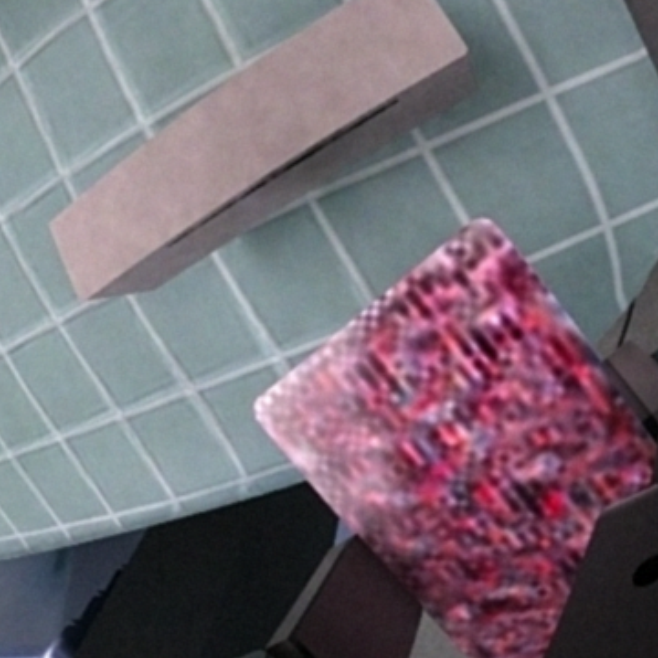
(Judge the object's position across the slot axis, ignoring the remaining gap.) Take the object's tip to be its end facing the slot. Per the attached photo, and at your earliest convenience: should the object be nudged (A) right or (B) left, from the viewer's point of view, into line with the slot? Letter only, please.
B
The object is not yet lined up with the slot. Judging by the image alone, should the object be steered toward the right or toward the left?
Toward the left
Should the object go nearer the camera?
No
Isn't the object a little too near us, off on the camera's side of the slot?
Yes
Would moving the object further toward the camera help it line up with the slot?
No
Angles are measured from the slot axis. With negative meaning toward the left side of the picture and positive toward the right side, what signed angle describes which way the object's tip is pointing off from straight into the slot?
-12°
